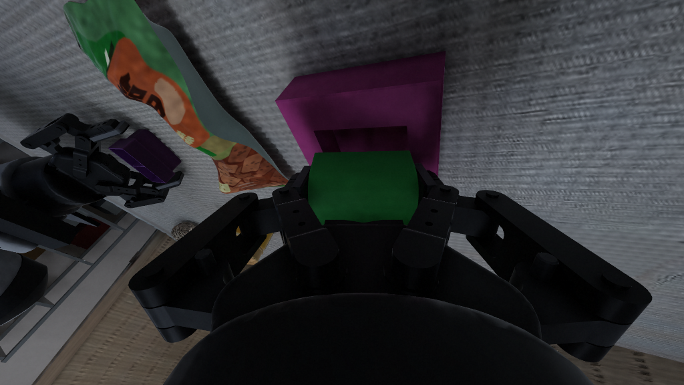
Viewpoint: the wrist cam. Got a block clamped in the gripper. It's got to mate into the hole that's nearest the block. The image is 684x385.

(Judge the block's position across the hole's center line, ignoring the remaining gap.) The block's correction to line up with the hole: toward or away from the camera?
Toward
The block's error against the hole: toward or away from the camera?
Away
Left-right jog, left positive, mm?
2.7 mm
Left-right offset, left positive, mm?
-2.7 mm
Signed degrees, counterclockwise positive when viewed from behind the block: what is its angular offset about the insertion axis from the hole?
-11
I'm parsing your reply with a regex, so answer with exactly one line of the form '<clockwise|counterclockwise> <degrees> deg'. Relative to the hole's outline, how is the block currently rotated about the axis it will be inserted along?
clockwise 11 deg
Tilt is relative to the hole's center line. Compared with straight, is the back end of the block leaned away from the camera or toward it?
Toward the camera
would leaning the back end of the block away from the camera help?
yes
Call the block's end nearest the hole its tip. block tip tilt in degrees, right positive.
-12
